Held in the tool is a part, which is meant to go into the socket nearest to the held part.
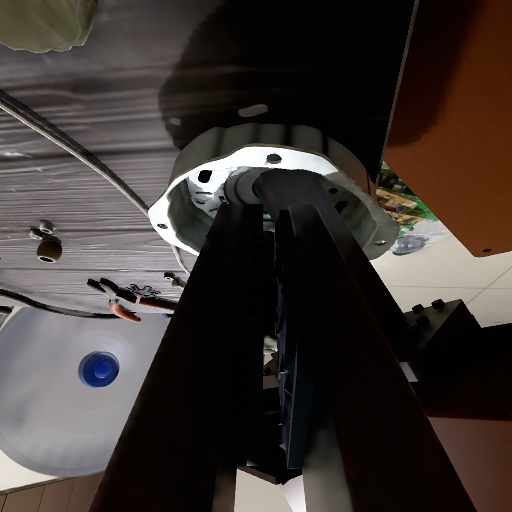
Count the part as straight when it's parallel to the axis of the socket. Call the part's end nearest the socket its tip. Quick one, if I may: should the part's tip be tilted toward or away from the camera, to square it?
Toward

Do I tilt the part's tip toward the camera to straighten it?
Yes.

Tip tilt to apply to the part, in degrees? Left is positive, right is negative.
-4°

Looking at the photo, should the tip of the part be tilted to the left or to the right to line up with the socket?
To the right.

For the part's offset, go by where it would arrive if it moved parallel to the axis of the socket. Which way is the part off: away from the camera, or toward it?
toward
